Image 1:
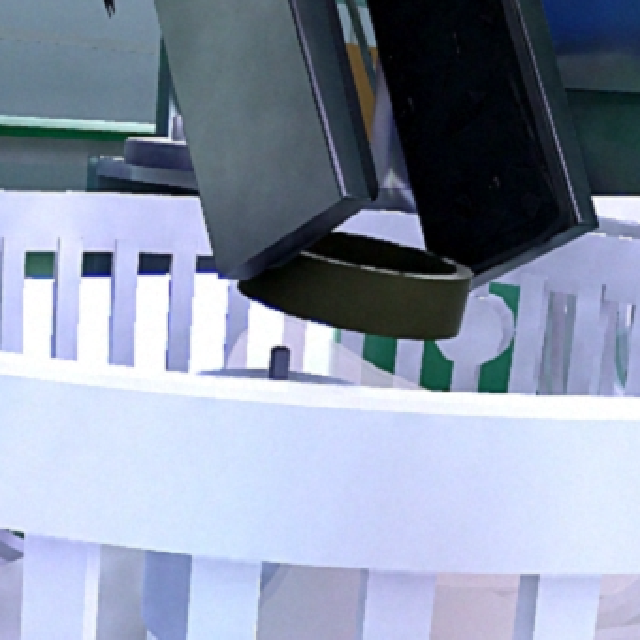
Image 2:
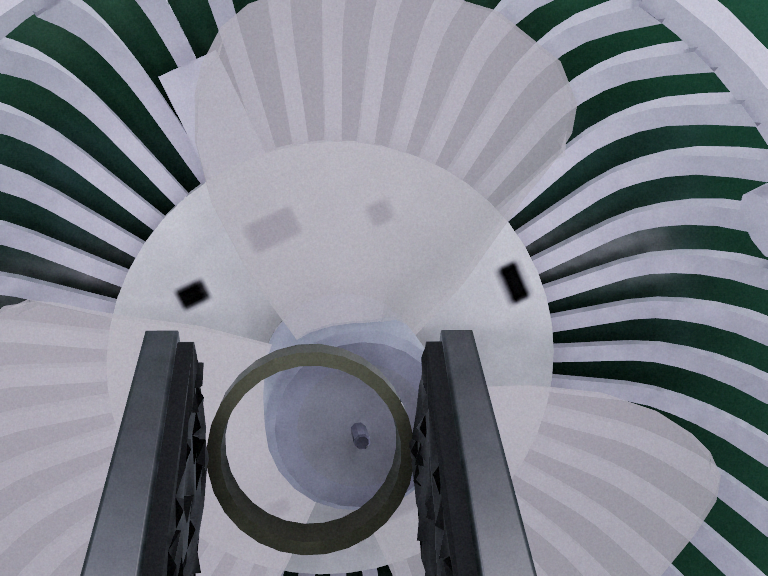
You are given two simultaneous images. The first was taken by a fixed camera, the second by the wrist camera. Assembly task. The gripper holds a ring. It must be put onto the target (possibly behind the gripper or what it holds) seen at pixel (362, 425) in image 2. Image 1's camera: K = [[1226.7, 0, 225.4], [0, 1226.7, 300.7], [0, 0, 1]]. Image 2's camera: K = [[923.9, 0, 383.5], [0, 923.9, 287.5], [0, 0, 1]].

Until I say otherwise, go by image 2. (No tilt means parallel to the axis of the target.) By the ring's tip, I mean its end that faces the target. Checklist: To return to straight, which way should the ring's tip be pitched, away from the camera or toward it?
The tip should be pitched 7° toward the camera.

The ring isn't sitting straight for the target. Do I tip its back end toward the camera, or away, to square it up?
Away

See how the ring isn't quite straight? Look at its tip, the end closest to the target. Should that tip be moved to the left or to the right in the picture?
Left

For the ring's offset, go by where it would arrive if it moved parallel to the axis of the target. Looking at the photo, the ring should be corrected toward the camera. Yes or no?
No

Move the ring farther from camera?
Yes

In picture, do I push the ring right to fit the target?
Yes

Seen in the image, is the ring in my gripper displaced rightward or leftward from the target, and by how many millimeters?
Leftward, 8.0 mm
